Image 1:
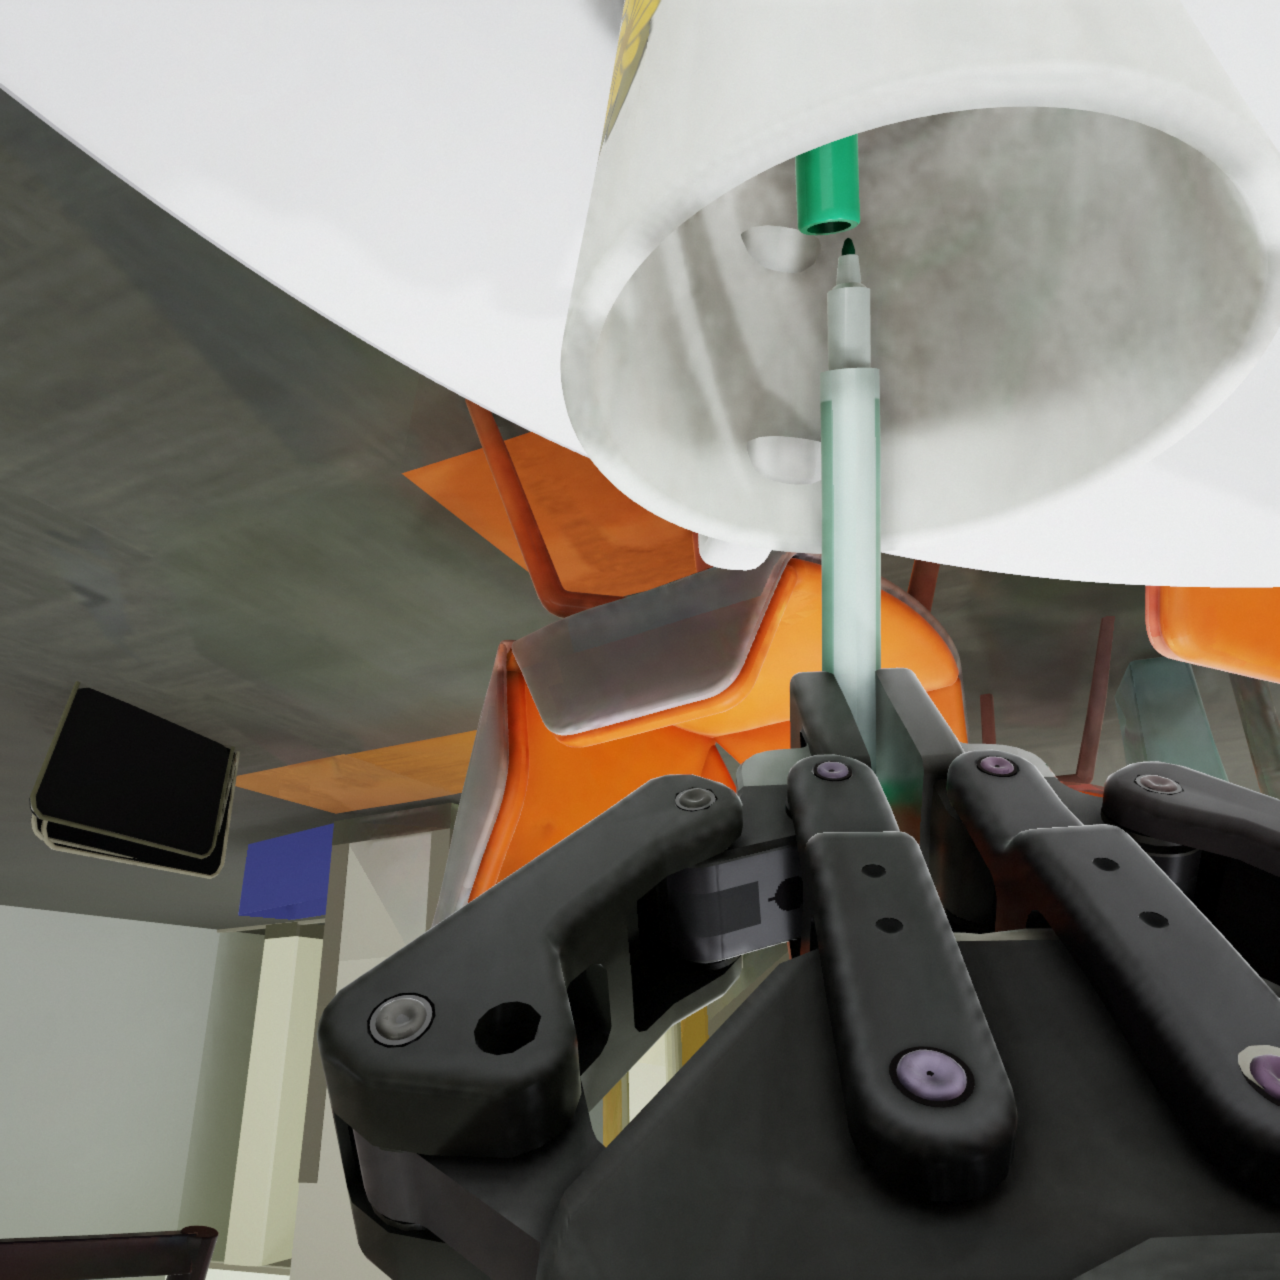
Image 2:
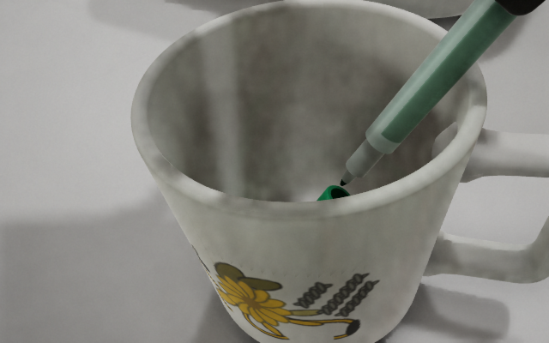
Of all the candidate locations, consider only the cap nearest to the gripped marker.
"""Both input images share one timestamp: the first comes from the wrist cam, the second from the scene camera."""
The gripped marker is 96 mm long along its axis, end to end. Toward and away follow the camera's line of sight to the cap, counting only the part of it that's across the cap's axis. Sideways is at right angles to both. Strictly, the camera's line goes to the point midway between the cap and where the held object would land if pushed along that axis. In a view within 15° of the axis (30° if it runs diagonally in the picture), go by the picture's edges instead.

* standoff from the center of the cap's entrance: 2 mm
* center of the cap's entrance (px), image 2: (340, 197)
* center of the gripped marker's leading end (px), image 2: (340, 185)
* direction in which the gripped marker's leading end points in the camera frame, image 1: [-0.04, -0.99, -0.15]
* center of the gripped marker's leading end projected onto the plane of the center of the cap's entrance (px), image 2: (337, 189)
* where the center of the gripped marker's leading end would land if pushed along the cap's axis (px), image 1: (847, 224)
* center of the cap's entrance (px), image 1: (828, 227)
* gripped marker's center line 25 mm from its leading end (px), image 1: (849, 393)

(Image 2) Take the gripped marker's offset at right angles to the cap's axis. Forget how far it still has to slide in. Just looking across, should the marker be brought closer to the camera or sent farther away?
closer

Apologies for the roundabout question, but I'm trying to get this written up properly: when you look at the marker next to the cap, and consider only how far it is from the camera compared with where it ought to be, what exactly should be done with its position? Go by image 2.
Move it closer to the camera

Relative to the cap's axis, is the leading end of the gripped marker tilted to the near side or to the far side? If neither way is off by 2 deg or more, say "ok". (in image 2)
ok
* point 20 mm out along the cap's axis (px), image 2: (376, 155)
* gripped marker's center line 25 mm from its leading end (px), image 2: (386, 133)
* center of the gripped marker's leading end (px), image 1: (848, 237)

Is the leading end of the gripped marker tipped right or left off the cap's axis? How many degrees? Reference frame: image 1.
1 deg right
